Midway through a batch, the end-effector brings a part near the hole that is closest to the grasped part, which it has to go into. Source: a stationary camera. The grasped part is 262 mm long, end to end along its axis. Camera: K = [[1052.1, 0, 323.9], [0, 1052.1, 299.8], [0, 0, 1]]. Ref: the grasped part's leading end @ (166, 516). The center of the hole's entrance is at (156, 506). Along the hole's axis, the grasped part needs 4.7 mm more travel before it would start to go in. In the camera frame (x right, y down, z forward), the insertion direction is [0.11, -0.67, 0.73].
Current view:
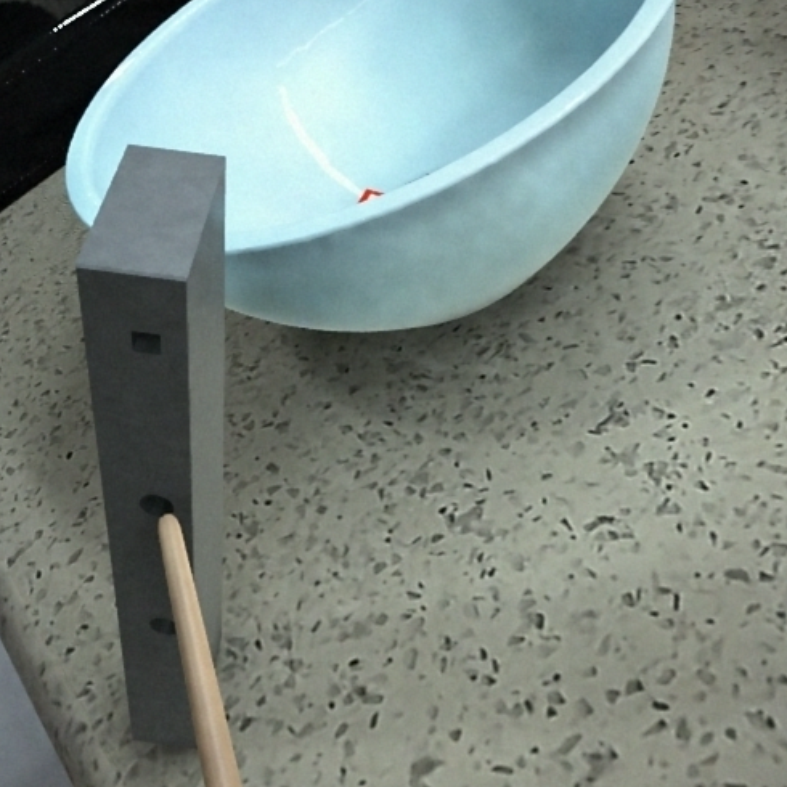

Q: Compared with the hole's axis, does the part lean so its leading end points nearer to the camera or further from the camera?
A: nearer

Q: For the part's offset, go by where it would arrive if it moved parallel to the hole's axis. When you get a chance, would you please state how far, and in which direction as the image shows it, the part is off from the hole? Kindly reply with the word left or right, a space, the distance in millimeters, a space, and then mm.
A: right 2.1 mm

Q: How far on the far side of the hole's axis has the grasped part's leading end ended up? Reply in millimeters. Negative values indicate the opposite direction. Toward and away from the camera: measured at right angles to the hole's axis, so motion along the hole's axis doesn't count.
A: -4.7

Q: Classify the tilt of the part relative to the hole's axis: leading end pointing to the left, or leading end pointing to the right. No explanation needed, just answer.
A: left

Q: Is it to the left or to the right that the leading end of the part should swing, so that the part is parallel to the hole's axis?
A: right

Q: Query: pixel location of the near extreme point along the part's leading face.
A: (168, 511)

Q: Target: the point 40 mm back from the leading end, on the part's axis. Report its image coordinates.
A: (217, 759)

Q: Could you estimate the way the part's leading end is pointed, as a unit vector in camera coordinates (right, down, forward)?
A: [-0.27, -0.74, 0.61]

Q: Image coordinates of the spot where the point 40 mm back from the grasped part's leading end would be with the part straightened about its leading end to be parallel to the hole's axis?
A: (102, 754)

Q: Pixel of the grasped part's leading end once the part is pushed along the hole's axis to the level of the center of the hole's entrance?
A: (172, 493)

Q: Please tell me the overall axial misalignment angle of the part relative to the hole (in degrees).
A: 24 degrees
